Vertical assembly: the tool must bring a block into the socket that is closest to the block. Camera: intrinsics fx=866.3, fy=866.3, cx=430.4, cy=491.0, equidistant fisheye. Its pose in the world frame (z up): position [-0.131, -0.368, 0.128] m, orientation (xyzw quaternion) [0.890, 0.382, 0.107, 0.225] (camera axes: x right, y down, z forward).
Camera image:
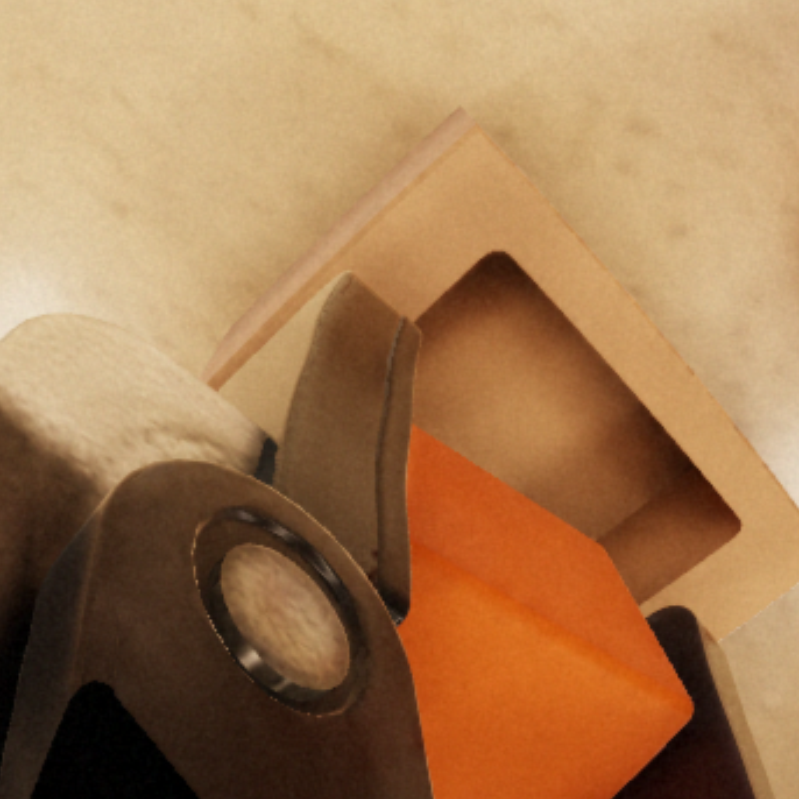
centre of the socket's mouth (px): [548, 471]
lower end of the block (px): [407, 531]
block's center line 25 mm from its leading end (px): [445, 677]
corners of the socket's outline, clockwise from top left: [317, 408], [499, 243], [746, 527], [581, 649]
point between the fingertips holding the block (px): [454, 540]
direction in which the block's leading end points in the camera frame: [-0.14, -0.39, 0.91]
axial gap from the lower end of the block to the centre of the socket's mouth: 4.0 mm
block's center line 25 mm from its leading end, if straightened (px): [406, 705]
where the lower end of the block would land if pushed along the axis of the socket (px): [407, 511]
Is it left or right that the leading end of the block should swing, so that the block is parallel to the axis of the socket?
right
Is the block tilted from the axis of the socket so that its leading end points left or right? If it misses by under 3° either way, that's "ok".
left
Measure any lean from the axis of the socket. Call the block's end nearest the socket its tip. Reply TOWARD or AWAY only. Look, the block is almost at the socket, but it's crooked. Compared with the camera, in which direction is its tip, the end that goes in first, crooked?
AWAY
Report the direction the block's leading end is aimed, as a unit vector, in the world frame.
[-0.01, -0.15, -0.99]
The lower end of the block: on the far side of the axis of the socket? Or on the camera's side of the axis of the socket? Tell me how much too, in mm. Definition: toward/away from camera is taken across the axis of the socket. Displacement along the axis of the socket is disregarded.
far side, 2.4 mm
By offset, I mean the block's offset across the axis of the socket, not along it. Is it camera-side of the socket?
No.
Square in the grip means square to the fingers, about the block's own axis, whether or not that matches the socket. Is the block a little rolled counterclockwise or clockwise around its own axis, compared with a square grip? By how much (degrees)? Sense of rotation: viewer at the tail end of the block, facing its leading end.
counterclockwise, 11°
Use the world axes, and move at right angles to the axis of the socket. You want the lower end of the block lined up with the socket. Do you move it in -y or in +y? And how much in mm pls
+y, 13.4 mm
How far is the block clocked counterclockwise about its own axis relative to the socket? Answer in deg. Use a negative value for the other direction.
+11
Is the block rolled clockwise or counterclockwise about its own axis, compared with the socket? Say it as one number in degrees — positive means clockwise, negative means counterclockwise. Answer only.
-11
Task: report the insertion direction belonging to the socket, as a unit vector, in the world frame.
[0.00, 0.00, -1.00]
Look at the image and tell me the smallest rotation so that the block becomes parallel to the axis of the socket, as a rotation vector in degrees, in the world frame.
[9, 0, 0]
